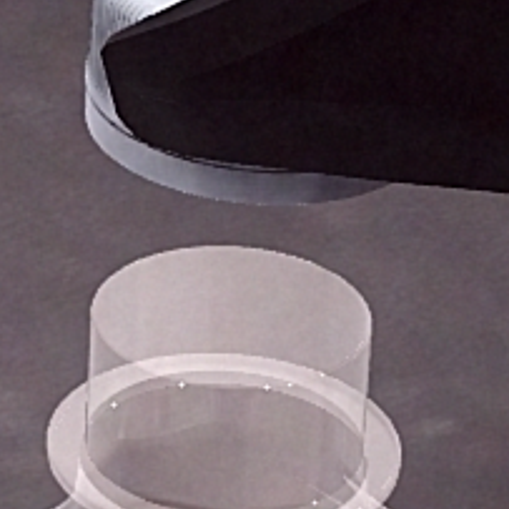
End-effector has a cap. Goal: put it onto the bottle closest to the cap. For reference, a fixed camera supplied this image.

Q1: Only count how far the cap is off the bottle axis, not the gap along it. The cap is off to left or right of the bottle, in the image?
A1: Right

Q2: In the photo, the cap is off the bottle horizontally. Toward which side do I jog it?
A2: The left side

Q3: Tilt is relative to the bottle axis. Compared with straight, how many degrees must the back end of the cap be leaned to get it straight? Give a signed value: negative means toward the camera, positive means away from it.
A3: -3°

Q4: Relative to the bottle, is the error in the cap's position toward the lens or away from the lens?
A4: Away from the lens
